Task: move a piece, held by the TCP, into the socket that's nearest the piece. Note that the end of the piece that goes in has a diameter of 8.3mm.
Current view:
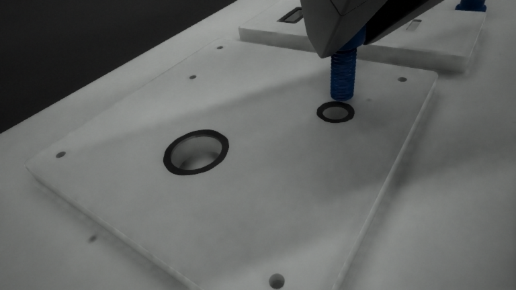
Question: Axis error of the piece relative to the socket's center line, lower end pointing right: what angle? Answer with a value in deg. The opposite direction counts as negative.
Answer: 0

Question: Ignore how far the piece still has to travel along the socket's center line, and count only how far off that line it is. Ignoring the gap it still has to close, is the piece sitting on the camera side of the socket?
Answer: No

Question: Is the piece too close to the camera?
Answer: No.

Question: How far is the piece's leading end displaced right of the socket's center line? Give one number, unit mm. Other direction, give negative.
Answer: 2.0

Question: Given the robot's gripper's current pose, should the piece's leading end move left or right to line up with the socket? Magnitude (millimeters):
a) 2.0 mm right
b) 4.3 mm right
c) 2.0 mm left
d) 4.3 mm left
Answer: c
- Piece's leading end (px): (341, 94)
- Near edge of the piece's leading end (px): (341, 101)
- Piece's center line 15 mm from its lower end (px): (343, 56)
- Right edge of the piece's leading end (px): (353, 94)
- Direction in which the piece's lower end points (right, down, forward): [0.13, 0.75, 0.64]

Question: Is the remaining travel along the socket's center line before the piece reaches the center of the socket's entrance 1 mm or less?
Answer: Yes
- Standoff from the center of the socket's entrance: 0.5 mm
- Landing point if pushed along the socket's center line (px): (341, 96)
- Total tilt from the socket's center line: 0°
